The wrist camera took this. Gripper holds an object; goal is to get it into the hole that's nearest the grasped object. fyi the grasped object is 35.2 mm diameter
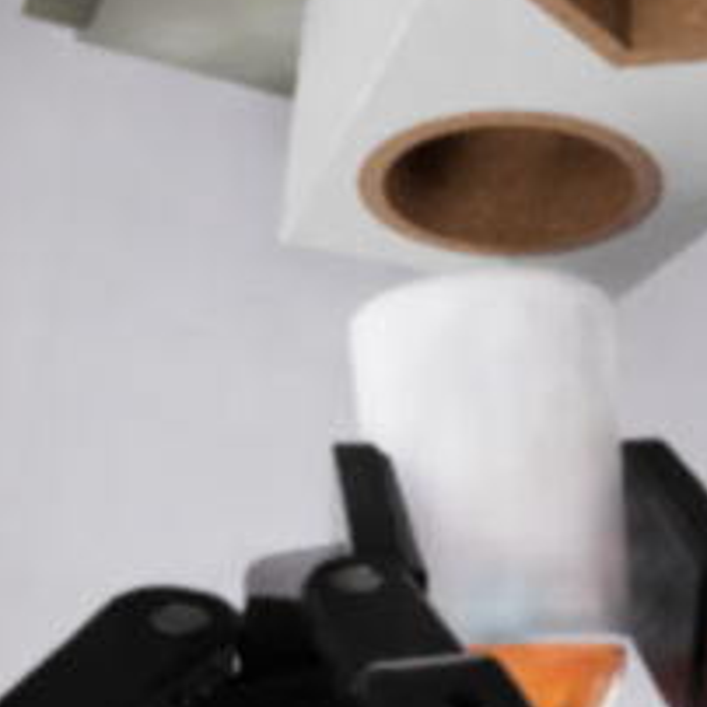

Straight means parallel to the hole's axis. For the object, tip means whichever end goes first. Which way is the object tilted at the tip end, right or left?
Left

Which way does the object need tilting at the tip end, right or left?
Right

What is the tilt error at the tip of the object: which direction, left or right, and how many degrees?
Left, 7.1°

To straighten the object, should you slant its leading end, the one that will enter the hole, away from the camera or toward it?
away

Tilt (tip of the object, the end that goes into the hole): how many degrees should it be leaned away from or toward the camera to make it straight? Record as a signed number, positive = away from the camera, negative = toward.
4.7°

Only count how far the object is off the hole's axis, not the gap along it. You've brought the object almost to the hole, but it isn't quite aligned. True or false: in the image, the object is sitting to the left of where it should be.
True

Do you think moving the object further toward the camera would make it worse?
Yes
